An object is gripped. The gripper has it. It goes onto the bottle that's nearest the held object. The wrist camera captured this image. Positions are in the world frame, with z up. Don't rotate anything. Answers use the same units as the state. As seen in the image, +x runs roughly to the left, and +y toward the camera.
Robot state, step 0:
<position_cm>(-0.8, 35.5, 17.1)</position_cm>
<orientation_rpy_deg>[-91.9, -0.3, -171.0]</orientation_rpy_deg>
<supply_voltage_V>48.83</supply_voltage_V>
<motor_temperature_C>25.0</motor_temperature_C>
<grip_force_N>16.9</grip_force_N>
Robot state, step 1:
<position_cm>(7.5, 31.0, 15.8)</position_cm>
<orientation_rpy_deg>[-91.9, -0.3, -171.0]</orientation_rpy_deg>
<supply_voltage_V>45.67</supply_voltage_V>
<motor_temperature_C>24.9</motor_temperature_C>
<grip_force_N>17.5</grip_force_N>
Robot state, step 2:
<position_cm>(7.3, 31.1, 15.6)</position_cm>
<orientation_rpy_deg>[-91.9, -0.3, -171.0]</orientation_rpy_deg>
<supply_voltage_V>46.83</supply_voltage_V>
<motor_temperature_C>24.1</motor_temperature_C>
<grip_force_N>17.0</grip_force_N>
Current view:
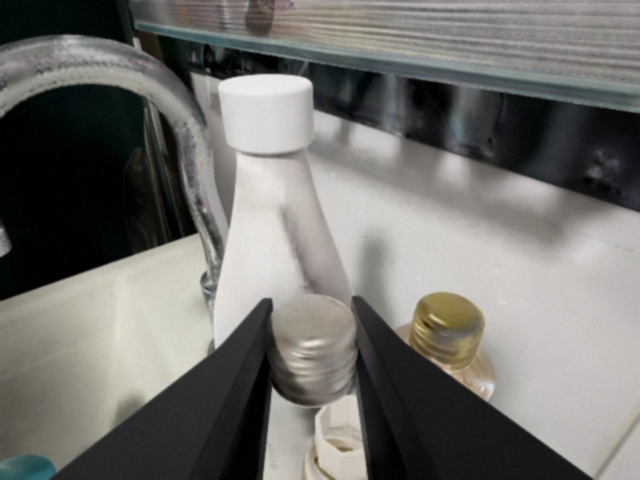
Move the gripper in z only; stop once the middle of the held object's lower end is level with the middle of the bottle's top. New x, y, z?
(7.3, 31.1, 13.7)
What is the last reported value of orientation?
[-91.9, -0.3, -171.0]
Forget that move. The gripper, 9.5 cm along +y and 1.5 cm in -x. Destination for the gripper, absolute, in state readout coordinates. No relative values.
(5.8, 40.6, 15.6)
